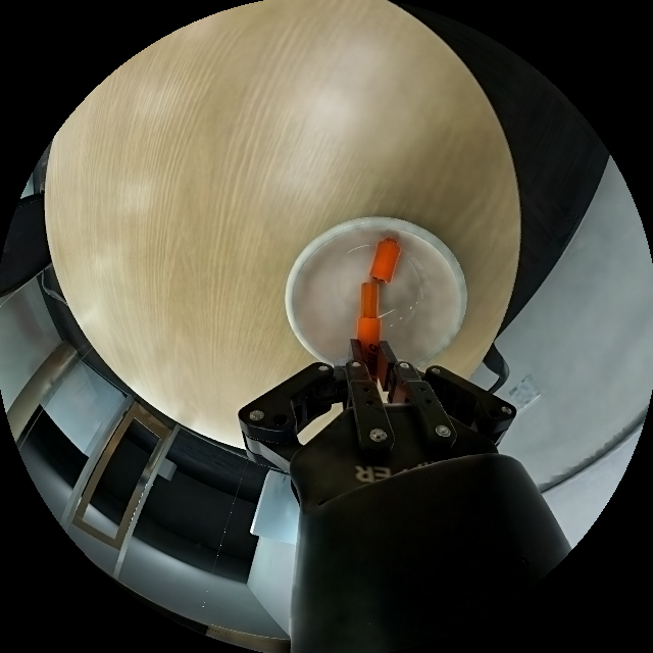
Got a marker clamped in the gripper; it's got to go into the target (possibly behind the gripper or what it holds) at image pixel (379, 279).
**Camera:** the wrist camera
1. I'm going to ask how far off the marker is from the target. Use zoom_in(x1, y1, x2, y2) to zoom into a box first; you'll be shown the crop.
zoom_in(310, 250, 420, 360)
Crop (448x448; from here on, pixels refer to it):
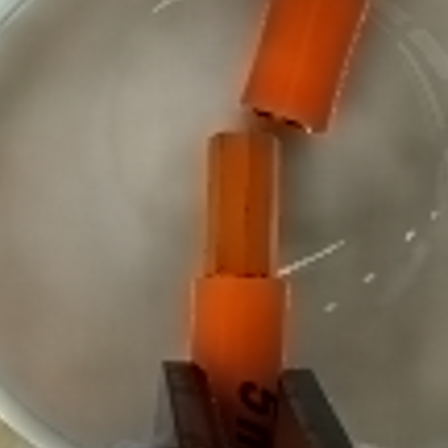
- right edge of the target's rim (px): (320, 132)
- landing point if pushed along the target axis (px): (253, 111)

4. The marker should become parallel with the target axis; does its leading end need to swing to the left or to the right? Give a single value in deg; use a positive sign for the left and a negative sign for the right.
-15

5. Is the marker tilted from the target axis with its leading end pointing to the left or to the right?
left
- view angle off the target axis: 86 deg
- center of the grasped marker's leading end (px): (244, 139)
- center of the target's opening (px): (282, 120)

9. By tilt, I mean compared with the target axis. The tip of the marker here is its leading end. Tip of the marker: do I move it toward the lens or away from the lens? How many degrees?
Toward the lens, 13°
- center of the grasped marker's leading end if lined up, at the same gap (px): (274, 148)

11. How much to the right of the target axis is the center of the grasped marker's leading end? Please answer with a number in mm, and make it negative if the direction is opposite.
-5.8
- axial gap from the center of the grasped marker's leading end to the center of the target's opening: 5.6 mm
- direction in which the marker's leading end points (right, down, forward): [0.06, -1.00, 0.06]
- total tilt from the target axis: 20 deg
